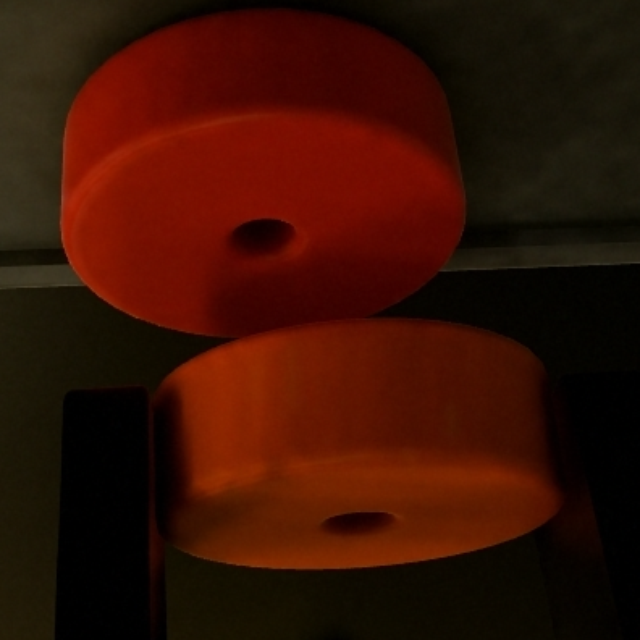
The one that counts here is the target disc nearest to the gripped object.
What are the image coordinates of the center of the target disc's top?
[264, 243]
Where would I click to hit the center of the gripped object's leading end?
[347, 390]
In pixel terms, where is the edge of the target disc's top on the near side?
[250, 117]
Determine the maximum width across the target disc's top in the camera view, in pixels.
407 px
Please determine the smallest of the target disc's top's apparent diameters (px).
224 px
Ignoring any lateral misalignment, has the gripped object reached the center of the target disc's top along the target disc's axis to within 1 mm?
no
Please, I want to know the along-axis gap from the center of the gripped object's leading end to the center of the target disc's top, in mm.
8.0 mm
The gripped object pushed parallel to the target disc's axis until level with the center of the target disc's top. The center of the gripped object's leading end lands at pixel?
[340, 309]
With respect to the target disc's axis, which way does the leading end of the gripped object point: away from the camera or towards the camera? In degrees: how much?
towards, 8°
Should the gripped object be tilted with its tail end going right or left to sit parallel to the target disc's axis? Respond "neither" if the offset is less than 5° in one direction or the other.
neither
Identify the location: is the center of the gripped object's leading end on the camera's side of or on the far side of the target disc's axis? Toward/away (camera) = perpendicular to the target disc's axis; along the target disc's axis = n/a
far side
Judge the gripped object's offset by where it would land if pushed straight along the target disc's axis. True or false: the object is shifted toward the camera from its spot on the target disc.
False
